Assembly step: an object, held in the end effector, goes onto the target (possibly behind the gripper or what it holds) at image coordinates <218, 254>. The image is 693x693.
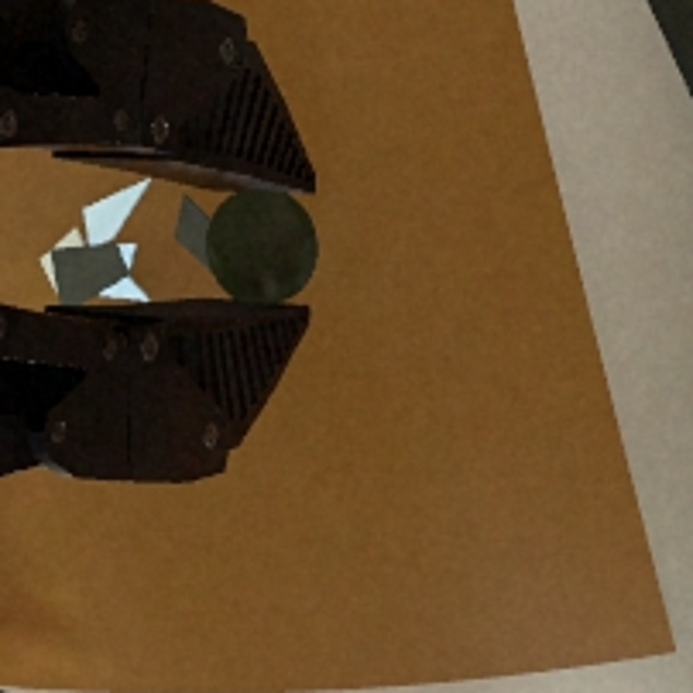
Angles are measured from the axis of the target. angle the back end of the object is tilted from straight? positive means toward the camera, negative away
-15.2°

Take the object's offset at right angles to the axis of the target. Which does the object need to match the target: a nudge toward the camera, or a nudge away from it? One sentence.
It needs a nudge away from the camera.

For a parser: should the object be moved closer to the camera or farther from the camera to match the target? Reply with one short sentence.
It should be moved farther from the camera.

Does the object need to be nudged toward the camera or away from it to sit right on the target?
Away from it
